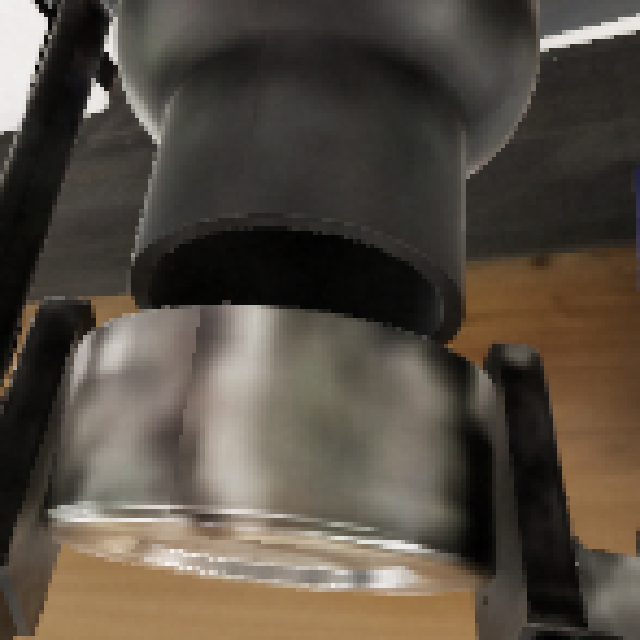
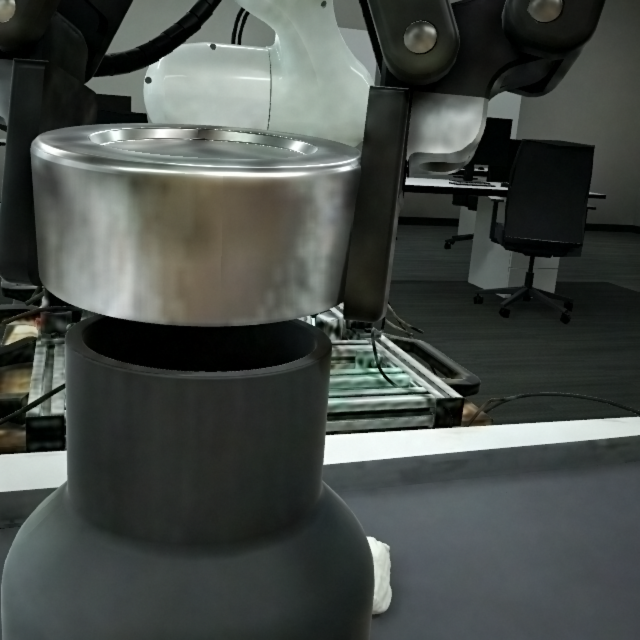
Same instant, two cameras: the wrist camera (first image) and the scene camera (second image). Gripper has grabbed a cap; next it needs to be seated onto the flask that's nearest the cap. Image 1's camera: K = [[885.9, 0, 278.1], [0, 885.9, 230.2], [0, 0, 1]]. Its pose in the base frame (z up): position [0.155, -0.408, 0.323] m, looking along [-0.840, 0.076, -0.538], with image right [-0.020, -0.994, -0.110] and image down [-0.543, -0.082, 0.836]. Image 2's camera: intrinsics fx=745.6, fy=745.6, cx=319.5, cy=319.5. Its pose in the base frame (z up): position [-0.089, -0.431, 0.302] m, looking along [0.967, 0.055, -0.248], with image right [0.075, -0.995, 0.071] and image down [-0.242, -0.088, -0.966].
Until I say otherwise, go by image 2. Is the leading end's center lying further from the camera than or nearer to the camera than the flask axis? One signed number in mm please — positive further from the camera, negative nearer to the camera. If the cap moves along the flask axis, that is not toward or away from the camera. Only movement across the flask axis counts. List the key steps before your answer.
Image 2: leading end at (204, 273), flask at (202, 334)
Image 1: leading end at (284, 382), flask at (293, 309)
Let g be the gap along the axis, d the offset away from image 2's camera, and s the offset to the right in image 2
s ≈ 0.0 mm
In image 2 it looks 11.1 mm out along the axis: 0.96 g + 0.27 d = 11.1
In image 1 it looks 10.0 mm out along the axis: 0.89 g - 0.45 d - 0.13 s = 10.0
Solving: g = 11.4 mm, d = 0.4 mm
=> 0.4

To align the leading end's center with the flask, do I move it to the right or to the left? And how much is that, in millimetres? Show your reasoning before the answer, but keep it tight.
Leading end at (204, 273), flask at (202, 334)
Gap along the axis ≈ 11.4 mm
Pushed straight on, it lands at (202, 333)
Its miss has a component of 0.0 px to the left
Scale that way ≈ 5.48 px/mm
Offset = 0.0 / 5.48 = 0.0 mm
=> 0.0 mm

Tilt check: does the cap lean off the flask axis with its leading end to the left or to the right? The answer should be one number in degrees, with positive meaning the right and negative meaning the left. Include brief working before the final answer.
Leading end at (204, 273)
20 mm back along its center line: (206, 161)
If it were straight, that would be at (208, 160)
The difference has a component of 2.0 px to the left
At about 5.85 px/mm, that's 2.0 / 5.85 = 0.3 mm
Its tail end leans asin(0.3 / 20) = 1° that way, so its leading end points to the right
=> 1

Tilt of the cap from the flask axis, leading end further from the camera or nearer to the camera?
Further
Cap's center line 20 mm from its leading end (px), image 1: (268, 535)
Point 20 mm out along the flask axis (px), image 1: (278, 444)
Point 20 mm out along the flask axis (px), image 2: (205, 226)
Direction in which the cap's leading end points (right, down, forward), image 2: [-0.07, 0.94, 0.34]
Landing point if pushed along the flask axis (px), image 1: (293, 308)
